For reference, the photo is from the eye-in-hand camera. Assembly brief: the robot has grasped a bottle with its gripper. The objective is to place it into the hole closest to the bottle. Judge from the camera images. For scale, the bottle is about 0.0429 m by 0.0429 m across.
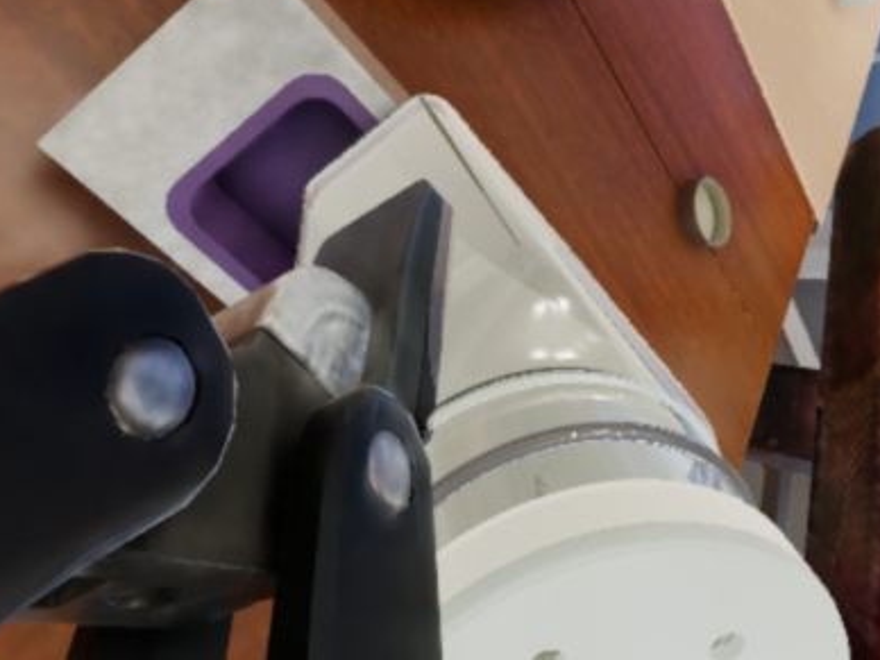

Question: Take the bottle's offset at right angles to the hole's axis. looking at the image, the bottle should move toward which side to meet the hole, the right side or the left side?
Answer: the left side

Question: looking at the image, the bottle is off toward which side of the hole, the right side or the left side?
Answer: the right side

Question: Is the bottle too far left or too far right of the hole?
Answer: right

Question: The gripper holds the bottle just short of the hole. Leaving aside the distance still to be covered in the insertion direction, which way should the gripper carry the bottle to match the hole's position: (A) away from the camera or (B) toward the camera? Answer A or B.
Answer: A

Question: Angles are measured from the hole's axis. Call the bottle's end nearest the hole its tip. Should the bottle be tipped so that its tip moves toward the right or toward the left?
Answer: Its tip should move toward the right.

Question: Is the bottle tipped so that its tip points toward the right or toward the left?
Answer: Its tip points toward the left.

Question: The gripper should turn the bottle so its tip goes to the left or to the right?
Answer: So the tip goes to the right.

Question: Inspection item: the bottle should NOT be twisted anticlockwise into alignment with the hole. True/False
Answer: False

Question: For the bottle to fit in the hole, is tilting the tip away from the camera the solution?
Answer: No

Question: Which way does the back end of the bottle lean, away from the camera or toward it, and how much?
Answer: Toward the camera, 2 degrees.
